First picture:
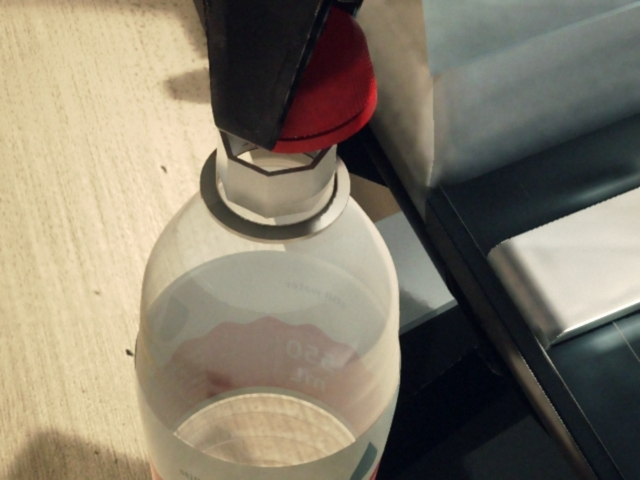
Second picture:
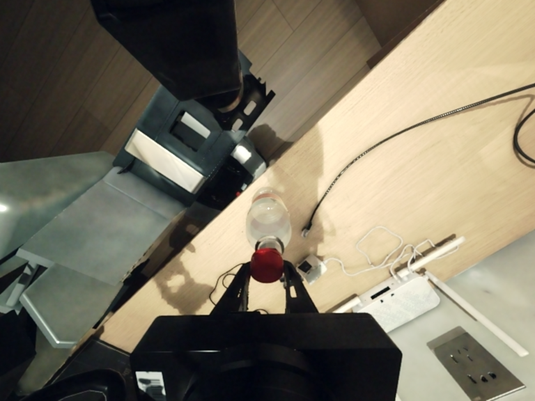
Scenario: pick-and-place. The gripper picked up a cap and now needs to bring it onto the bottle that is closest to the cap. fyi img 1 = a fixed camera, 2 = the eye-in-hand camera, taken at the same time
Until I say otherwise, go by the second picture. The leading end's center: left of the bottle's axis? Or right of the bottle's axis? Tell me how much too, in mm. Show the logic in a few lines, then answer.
Leading end at (266, 259), bottle at (270, 258)
Gap along the axis ≈ 7.3 mm
Pushed straight on, it lands at (266, 254)
Its miss has a component of 3.2 px left
Scale that way ≈ 0.98 px/mm
Offset = 3.2 / 0.98 = 3.3 mm
=> left, 3.3 mm
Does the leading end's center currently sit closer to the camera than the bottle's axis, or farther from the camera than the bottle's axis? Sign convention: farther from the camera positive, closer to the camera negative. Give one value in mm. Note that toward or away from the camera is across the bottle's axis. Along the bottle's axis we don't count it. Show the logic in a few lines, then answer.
The second picture: leading end at (266, 259), bottle at (270, 258)
The first picture: leading end at (304, 105), bottle at (276, 132)
Let g be the gap along the axis, d the offset away from the second picture's camera, and s the offset to the right in the second picture
s ≈ -3.3 mm
In the second picture it looks 0.6 mm out along the axis: 0.61 g + 0.79 d + 0.01 s = 0.6
In the first picture it looks 5.7 mm across the axis (right is positive): -0.91 d - 0.41 s = 5.7
Solving: g = 7.2 mm, d = -4.8 mm
=> -4.8
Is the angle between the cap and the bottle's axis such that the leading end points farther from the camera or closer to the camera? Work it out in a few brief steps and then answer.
If it were straight, the cap would be seen about 38° from end-on
It's seen about 51° from end-on
Its tail end leans 51 - 38 = 13° farther from the camera, so its leading end points closer to the camera
=> closer
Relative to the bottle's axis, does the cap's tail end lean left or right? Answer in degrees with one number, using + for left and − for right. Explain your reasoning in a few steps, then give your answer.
Leading end at (266, 259)
10 mm back along its center line: (266, 268)
If it were straight, that would be at (266, 266)
The difference has a component of 0.2 px left
At about 1.09 px/mm, that's 0.2 / 1.09 = 0.2 mm
Its tail end leans asin(0.2 / 10) = 1° that way, so its leading end points right
=> 1
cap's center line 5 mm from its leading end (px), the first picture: (300, 86)
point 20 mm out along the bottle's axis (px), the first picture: (278, 63)
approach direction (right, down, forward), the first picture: [-0.04, 0.64, 0.77]
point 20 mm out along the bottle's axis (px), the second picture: (270, 272)
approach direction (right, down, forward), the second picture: [-0.02, -0.31, 0.95]
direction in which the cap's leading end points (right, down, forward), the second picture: [-0.01, -0.52, 0.85]
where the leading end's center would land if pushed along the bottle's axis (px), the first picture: (303, 129)
